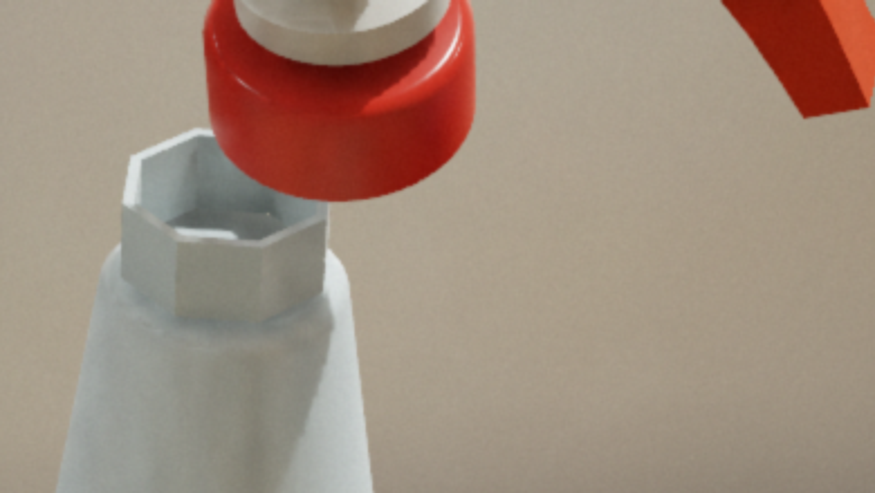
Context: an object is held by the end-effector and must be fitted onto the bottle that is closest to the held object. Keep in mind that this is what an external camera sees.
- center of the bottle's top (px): (228, 187)
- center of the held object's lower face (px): (342, 103)
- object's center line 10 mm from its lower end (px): (339, 46)
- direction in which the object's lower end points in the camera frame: [0.04, 0.64, 0.76]
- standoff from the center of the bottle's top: 16 mm
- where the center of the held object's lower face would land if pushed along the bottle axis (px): (336, 208)
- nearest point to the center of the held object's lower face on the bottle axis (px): (232, 82)

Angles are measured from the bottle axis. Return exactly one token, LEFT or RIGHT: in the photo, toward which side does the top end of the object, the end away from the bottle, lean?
LEFT

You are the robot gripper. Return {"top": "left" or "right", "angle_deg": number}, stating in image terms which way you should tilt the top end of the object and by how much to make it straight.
{"top": "right", "angle_deg": 5}

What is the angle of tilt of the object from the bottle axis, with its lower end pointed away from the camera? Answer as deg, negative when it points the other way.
13

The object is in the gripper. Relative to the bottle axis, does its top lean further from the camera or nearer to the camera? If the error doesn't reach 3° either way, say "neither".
nearer

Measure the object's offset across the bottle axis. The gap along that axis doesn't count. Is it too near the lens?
Yes

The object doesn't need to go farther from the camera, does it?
Yes, it does.
